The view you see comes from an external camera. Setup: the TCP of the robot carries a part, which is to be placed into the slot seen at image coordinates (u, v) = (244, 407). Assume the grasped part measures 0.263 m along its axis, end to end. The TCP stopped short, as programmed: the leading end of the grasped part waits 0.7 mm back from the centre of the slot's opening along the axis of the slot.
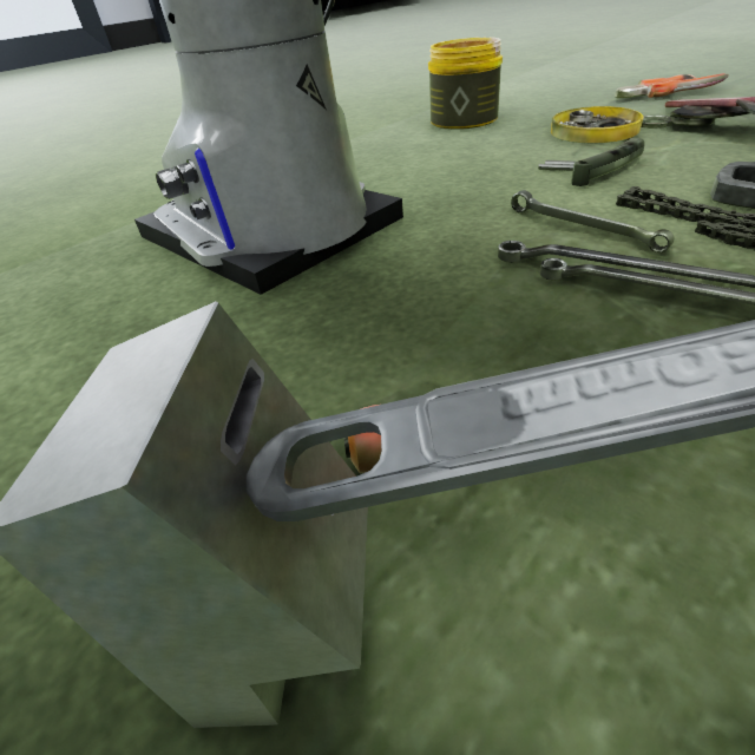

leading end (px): (250, 478)
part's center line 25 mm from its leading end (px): (358, 455)
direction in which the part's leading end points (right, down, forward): [-0.95, 0.23, 0.21]
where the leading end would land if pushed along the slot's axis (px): (247, 479)

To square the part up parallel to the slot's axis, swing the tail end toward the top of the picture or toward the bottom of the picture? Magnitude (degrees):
up, 4.9°

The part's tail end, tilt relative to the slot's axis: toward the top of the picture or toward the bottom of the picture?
down

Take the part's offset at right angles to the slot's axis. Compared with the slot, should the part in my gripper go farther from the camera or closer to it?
It should go farther from the camera.

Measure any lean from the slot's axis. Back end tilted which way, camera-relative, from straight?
Away from the camera.

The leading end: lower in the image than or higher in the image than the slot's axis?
lower

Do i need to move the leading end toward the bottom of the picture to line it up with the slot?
no
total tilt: 7.1°
